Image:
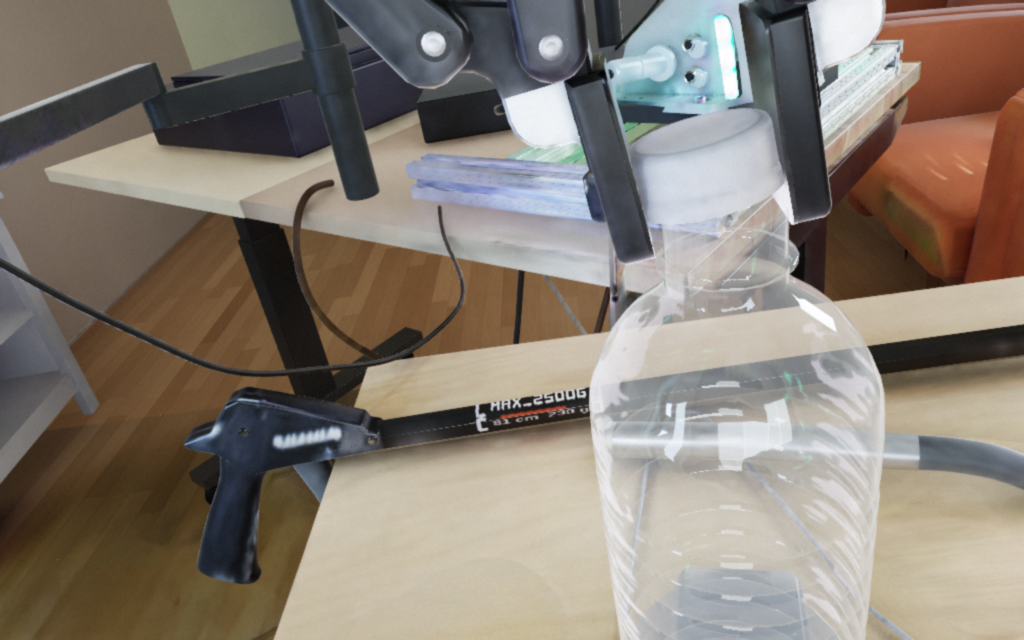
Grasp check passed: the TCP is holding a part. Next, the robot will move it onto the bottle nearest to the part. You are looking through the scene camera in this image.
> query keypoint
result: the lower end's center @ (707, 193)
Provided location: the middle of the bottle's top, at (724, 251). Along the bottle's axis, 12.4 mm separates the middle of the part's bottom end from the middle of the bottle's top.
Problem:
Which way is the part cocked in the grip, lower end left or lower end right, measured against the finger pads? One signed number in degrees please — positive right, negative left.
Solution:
0

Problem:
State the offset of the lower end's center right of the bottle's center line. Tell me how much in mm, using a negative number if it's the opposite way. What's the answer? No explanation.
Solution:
-2.7

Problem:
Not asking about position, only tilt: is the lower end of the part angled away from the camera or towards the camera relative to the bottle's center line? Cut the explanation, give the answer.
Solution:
towards

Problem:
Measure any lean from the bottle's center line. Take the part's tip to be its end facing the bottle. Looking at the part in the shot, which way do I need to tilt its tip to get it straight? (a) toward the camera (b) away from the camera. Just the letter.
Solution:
b

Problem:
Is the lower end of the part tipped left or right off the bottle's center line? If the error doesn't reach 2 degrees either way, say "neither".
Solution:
right
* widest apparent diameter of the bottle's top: 145 px
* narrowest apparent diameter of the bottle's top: 59 px
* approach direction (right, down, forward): [0.16, 0.87, 0.47]
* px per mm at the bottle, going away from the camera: 2.1
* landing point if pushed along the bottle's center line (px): (710, 252)
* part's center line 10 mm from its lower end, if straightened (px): (705, 142)
